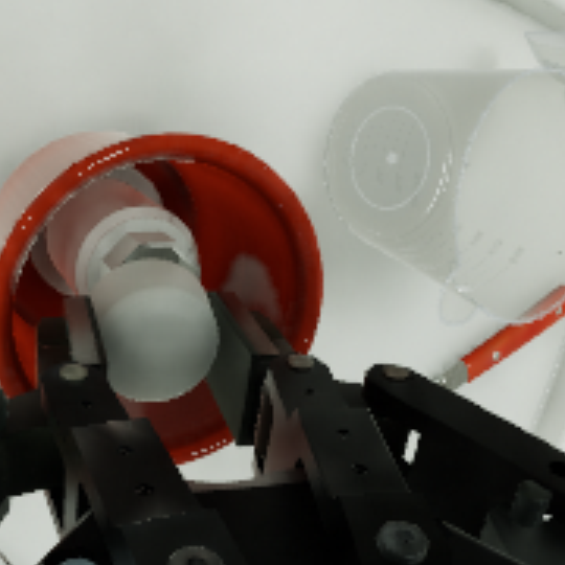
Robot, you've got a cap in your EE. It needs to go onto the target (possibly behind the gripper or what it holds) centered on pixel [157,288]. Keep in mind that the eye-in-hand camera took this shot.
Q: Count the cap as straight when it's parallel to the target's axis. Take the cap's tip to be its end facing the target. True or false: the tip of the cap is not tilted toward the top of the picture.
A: False
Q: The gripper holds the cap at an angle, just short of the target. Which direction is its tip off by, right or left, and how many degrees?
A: Right, 7 degrees
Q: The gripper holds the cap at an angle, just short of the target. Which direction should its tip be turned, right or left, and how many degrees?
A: Left, 7 degrees
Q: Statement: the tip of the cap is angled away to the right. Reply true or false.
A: true
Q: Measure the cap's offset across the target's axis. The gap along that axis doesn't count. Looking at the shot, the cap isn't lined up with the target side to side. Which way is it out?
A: Left
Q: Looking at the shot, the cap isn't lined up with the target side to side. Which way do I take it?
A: Right
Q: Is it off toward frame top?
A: No
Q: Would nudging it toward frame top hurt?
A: No
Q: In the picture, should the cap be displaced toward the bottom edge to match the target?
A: No
